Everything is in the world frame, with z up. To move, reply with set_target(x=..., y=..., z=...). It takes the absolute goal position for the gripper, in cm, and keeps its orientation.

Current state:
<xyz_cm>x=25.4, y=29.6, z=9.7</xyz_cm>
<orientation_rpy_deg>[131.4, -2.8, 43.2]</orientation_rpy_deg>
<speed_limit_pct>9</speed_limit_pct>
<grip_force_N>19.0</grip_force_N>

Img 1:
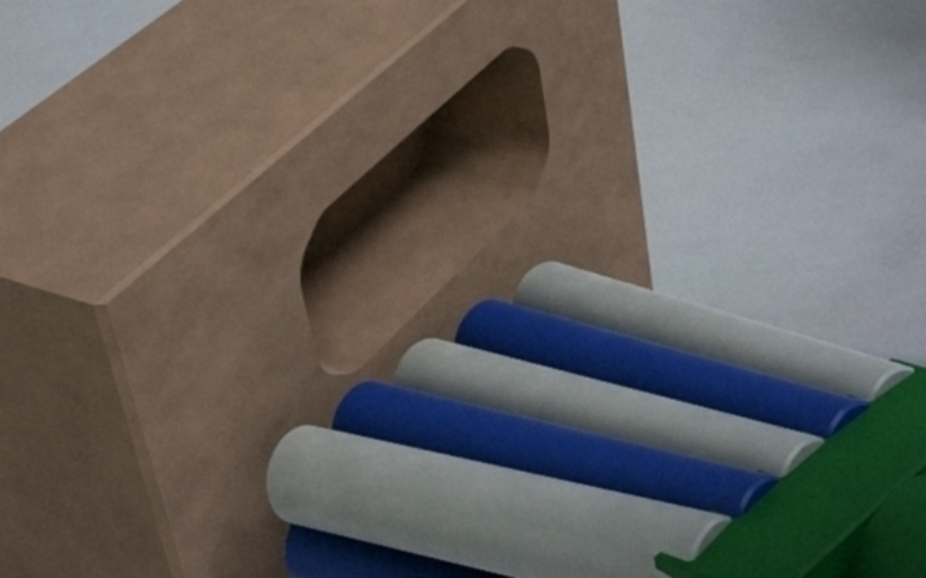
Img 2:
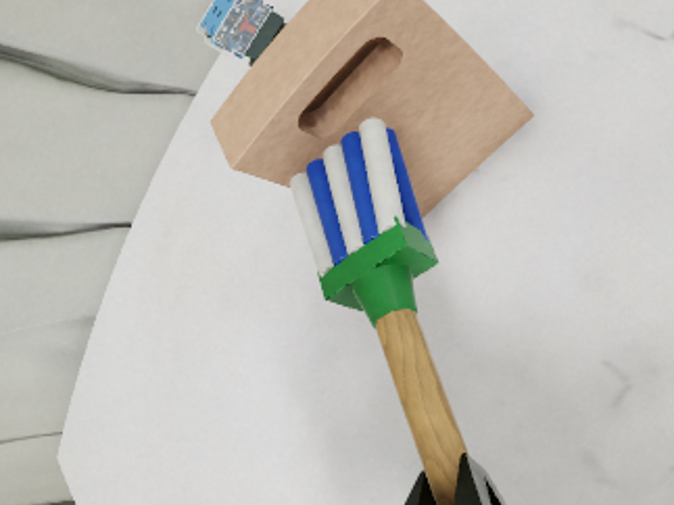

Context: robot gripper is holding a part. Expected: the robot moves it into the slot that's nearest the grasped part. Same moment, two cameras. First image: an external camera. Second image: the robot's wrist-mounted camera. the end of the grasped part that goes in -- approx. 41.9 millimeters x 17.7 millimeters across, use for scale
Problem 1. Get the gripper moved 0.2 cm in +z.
set_target(x=25.4, y=29.6, z=9.9)
